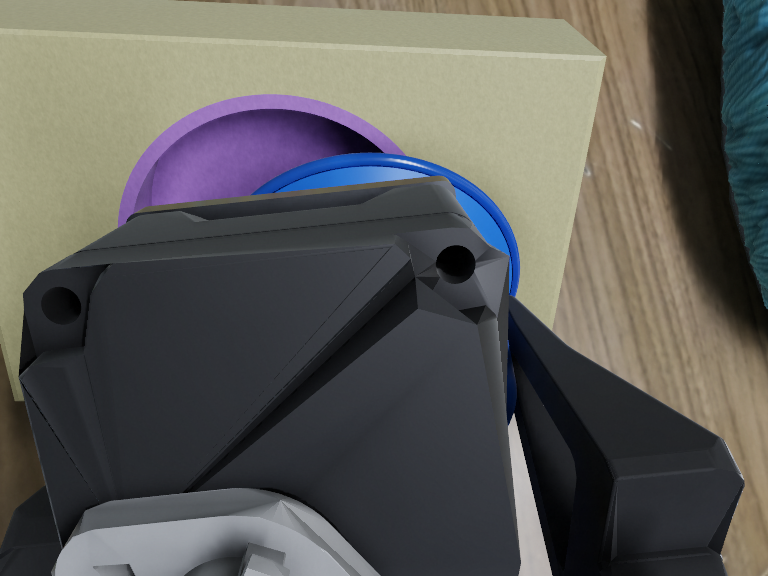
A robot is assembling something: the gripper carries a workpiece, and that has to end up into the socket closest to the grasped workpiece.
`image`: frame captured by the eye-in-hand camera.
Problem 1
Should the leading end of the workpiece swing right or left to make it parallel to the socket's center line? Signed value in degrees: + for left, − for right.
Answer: -3
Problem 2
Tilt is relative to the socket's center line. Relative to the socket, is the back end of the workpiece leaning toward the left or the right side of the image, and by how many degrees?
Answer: Toward the right side, 3 degrees
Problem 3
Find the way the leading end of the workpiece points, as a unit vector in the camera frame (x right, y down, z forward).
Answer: [-0.05, -0.66, 0.75]
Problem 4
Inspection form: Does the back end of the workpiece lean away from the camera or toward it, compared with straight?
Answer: The back end leans 11° away from the camera.
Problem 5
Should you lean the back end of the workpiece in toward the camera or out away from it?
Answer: toward
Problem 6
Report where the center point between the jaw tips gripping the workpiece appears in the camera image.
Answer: [368, 328]
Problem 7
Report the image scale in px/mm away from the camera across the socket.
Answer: 3.1
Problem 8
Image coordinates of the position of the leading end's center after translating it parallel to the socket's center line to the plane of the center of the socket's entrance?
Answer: [366, 255]
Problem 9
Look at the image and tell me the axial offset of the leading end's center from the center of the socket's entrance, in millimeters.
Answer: 15
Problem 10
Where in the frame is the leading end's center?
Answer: [366, 282]
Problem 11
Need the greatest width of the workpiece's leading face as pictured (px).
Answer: 307
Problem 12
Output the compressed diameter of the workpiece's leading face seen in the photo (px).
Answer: 232
